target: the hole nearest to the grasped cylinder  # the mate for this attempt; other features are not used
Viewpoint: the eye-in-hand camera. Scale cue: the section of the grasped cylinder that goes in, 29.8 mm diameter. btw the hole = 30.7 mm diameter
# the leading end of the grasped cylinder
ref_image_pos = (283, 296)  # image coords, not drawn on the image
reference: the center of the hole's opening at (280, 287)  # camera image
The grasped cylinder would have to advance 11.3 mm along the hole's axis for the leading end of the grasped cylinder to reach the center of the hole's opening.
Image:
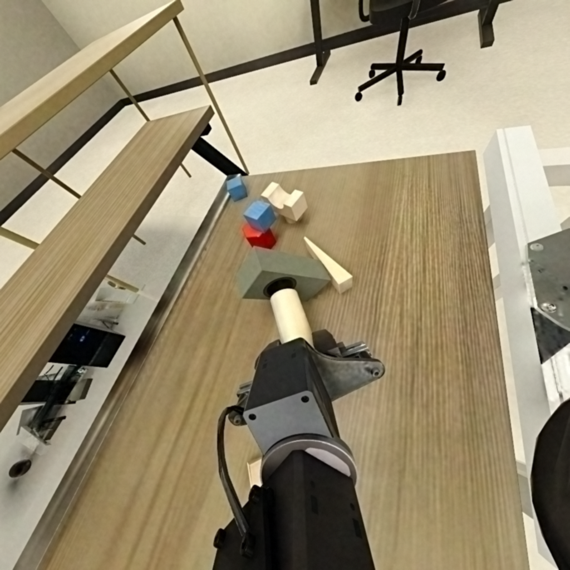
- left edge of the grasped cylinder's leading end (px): (270, 300)
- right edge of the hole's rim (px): (293, 283)
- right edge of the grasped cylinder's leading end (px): (297, 291)
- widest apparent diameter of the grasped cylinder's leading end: 28 px
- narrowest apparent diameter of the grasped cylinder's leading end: 14 px
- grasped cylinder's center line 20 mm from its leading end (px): (288, 312)
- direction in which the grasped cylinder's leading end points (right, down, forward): [-0.26, -0.80, 0.54]
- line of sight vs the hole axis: 59°
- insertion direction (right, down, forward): [-0.31, -0.80, 0.51]
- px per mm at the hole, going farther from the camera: 0.5
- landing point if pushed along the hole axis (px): (280, 287)
